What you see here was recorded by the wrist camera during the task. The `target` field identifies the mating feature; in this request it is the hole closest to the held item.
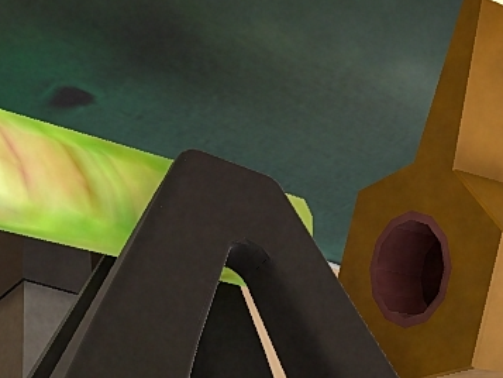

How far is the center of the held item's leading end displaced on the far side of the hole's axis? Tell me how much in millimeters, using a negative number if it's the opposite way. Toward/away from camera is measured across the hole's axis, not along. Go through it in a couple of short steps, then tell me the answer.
Leading end at [289, 245], hole at [408, 268]
Gap along the axis ≈ 25.4 mm
Pushed straight in, it lands at [422, 270]
Its miss has a component of 15.0 px closer to the camera
Scale that way ≈ 4.52 px/mm
Offset = 15.0 / 4.52 = 3.3 mm
Final answer: -3.3
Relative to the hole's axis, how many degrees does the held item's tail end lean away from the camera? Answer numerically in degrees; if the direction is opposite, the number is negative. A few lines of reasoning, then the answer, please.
Leading end at [289, 245]
30 mm back along its center line: [92, 193]
If it were straight, that would be at [93, 206]
The difference has a component of 3.6 px farther from the camera
At about 2.87 px/mm, that's 3.6 / 2.87 = 1.3 mm
Its tail end leans asin(1.3 / 30) = 2° that way, so its leading end points closer to the camera
Final answer: 2
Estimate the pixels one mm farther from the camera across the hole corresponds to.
4.4
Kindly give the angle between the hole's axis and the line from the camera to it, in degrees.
47°
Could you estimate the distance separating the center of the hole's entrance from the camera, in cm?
13.6 cm
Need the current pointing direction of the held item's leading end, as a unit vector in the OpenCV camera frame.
[0.86, 0.29, 0.41]
